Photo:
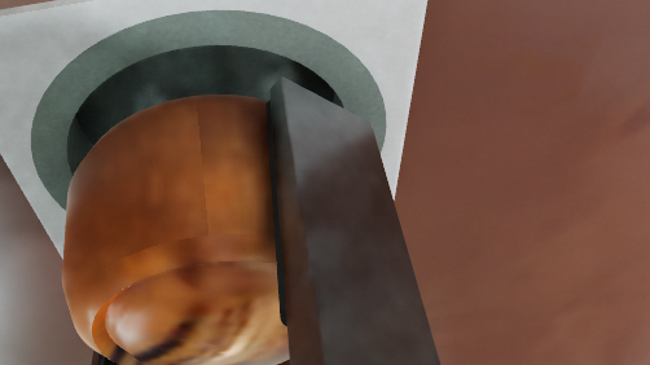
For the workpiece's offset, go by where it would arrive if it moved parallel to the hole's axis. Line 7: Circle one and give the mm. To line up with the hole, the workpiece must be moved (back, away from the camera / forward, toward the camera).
Forward, toward the camera, 5.3 mm
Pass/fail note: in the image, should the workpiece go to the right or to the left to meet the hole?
To the right
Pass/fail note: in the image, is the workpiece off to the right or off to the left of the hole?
Off to the left
